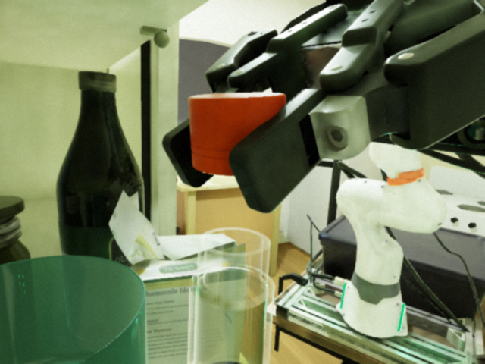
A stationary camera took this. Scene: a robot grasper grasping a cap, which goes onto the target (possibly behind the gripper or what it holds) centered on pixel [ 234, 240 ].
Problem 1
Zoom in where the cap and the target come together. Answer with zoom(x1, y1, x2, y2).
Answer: zoom(110, 60, 340, 290)
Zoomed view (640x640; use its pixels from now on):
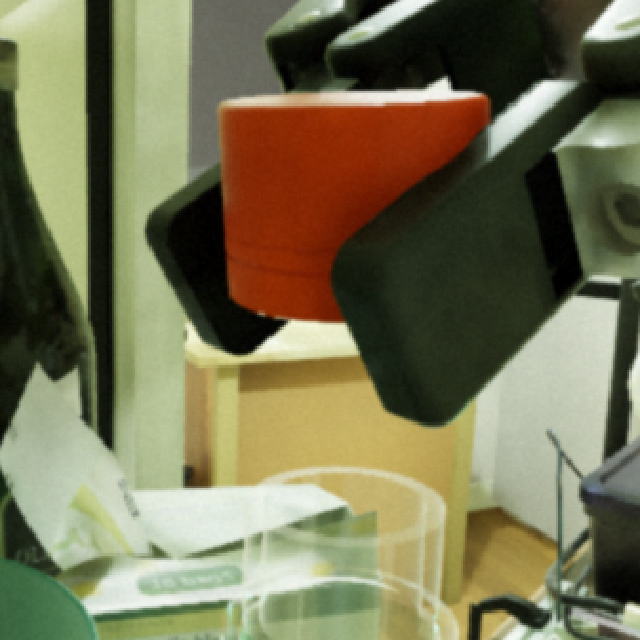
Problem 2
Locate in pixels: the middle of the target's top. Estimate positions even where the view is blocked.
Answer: (346, 502)
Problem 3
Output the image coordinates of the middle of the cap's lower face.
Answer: (359, 287)
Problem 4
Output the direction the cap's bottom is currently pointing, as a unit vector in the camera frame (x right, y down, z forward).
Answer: [0.03, 0.95, 0.31]
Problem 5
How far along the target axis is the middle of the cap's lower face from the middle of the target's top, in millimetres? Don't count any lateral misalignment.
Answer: 28.2 mm
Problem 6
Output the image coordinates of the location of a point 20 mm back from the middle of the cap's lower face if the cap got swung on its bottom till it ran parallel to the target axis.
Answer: (368, 119)
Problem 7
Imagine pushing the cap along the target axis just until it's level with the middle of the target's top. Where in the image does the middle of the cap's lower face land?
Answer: (349, 502)
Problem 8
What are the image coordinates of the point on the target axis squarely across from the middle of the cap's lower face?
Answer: (356, 287)
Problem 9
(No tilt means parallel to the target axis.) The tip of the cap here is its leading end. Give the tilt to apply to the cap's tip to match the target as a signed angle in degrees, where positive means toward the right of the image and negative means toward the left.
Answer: -5°
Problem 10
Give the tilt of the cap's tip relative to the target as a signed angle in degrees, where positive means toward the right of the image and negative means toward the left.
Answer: +5°
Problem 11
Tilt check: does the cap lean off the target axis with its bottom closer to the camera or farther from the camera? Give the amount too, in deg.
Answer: Farther, 5°
